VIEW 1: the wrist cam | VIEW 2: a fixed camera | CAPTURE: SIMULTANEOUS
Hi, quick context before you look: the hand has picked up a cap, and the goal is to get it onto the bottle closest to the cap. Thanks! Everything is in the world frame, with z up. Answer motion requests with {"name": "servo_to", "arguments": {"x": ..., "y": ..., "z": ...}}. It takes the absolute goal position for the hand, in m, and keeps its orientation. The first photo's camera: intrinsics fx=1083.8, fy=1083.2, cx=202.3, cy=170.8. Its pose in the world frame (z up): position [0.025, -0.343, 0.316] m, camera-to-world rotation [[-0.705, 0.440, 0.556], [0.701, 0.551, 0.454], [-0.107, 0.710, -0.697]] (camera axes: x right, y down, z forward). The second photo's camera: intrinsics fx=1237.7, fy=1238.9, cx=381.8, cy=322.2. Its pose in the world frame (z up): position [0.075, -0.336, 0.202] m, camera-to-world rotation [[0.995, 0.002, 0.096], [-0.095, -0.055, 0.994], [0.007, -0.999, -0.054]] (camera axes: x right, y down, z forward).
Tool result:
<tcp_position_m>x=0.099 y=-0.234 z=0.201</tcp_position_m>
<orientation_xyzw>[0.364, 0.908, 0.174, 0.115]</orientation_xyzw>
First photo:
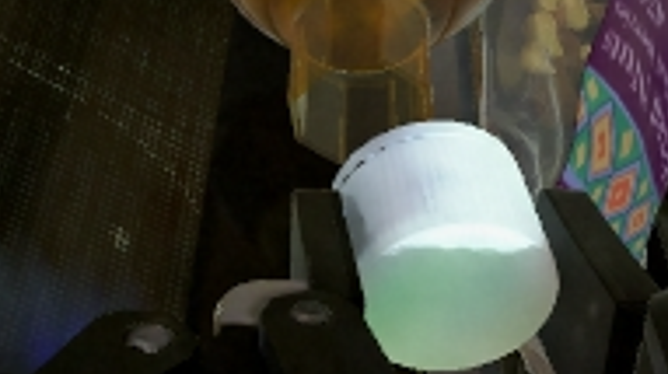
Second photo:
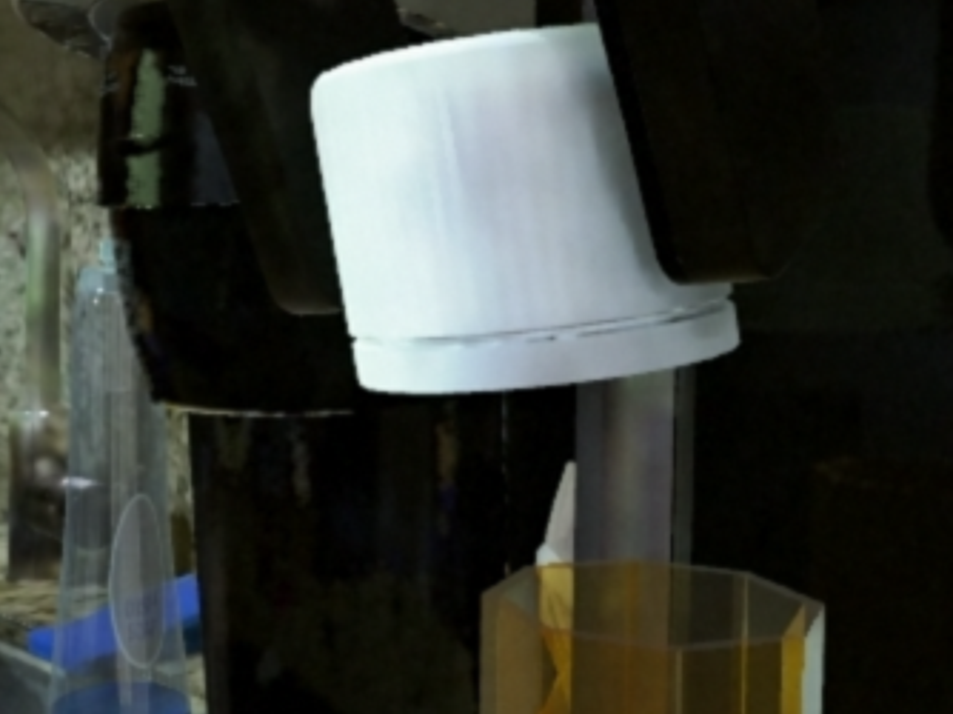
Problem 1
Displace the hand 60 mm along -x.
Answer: {"name": "servo_to", "arguments": {"x": 0.039, "y": -0.234, "z": 0.201}}

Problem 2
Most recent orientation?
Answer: [0.364, 0.908, 0.174, 0.115]
